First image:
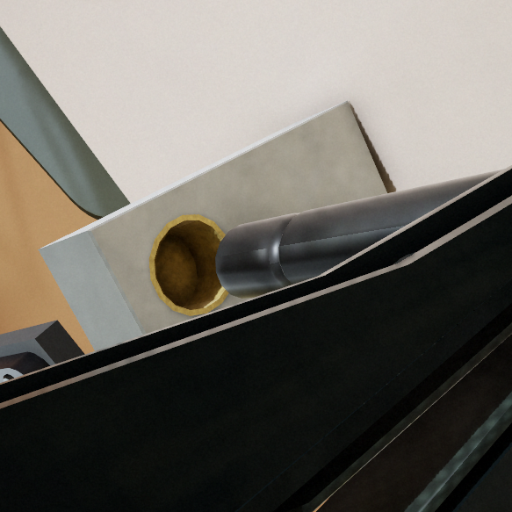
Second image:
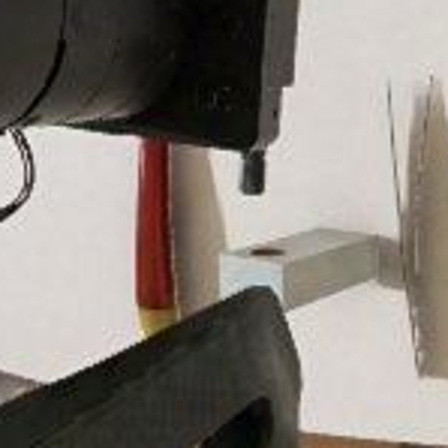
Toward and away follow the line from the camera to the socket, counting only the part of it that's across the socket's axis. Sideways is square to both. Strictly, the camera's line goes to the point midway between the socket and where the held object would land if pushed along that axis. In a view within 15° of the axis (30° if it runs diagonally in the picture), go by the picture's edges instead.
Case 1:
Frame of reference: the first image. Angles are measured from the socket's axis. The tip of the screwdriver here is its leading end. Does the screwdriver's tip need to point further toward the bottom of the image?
Yes
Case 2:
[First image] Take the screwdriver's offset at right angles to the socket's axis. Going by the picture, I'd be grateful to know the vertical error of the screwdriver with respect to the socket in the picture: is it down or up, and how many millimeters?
Down, 1 mm
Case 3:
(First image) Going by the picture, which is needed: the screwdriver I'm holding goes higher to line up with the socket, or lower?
higher
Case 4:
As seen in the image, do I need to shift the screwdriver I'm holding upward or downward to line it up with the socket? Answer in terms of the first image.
upward
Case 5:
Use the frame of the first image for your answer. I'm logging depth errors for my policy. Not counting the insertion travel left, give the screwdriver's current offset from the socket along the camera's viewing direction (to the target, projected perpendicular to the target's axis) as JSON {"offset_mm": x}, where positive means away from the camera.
{"offset_mm": -9}
